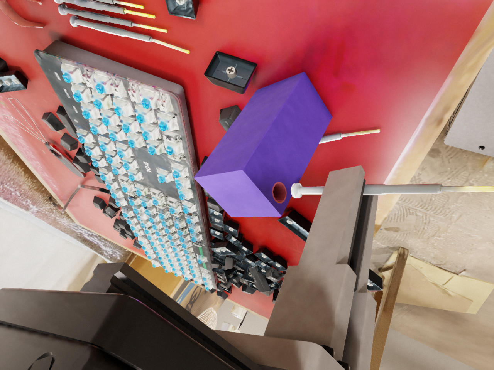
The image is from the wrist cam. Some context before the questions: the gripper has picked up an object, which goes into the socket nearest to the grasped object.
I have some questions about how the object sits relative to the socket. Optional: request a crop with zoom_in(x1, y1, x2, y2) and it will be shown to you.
zoom_in(230, 140, 330, 240)
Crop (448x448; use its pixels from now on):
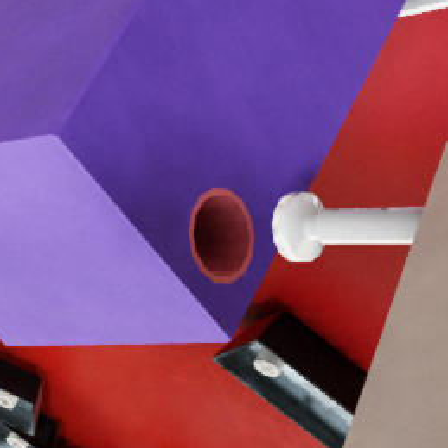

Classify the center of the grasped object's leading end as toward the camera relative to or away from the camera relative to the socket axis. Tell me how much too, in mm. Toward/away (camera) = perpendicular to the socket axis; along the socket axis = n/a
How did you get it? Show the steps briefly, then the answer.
Leading end at (291, 226), socket at (222, 235)
Gap along the axis ≈ 12.6 mm
Pushed straight in, it lands at (200, 234)
Its miss has a component of 21.0 px toward the camera
Scale that way ≈ 6.15 px/mm
Offset = 21.0 / 6.15 = 3.4 mm
Answer: toward, 3.4 mm

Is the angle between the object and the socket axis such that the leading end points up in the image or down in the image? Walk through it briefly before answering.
Leading end at (291, 226)
10 mm back along its center line: (371, 226)
If it were straight, that would be at (370, 220)
The difference has a component of 6.0 px down in the image
At about 10.12 px/mm, that's 6.0 / 10.12 = 0.6 mm
Its rear end leans asin(0.6 / 10) = 3° that way, so its leading end points up in the image
Answer: up
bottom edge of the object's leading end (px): (292, 261)
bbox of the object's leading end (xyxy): [269, 192, 312, 261]
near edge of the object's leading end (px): (268, 228)
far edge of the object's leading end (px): (312, 225)
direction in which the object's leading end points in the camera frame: [-0.69, 0.02, 0.72]
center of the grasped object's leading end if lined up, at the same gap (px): (312, 228)
